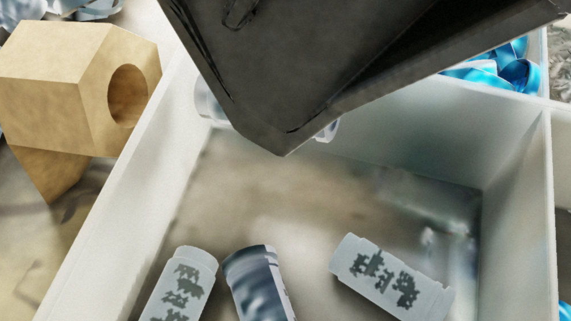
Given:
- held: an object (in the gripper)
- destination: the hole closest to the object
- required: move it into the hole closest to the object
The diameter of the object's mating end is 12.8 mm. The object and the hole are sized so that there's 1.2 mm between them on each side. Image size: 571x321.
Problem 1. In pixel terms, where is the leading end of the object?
[205, 92]
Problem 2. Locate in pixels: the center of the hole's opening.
[128, 96]
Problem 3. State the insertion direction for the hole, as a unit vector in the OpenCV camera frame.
[-0.93, -0.13, 0.33]
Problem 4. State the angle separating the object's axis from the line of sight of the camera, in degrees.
61°
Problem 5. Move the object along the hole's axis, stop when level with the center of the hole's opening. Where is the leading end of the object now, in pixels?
[132, 86]
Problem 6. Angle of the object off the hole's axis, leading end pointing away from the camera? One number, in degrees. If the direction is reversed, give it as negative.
-1
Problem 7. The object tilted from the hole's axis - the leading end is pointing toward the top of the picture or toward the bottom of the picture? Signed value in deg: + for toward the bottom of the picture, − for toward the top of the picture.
-2
